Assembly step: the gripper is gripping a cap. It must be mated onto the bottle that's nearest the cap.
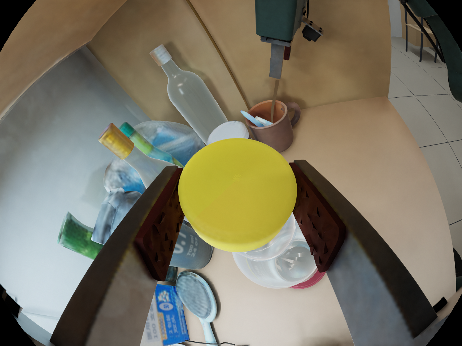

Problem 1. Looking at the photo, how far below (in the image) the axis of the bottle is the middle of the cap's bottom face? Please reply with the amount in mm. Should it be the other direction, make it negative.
-0.7
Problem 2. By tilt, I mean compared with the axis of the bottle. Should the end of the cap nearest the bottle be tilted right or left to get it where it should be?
right
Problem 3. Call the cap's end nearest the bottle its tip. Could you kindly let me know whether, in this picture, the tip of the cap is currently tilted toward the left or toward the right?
The tip is tilted toward the left.
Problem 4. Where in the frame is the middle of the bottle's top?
x=252, y=217
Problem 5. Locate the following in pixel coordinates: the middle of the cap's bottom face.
x=237, y=201
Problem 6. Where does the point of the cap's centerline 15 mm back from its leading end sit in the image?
x=237, y=182
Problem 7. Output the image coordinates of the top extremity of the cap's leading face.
x=236, y=161
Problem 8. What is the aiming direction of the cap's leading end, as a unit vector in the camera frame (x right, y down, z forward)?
[0.03, 0.56, 0.83]
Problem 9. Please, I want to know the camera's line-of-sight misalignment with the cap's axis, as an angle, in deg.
24.9°
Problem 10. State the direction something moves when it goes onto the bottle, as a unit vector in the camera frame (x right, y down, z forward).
[0.42, 0.53, 0.73]
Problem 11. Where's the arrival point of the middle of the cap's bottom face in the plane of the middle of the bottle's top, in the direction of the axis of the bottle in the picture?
x=251, y=216
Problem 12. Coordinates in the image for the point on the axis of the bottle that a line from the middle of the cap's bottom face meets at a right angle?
x=238, y=203
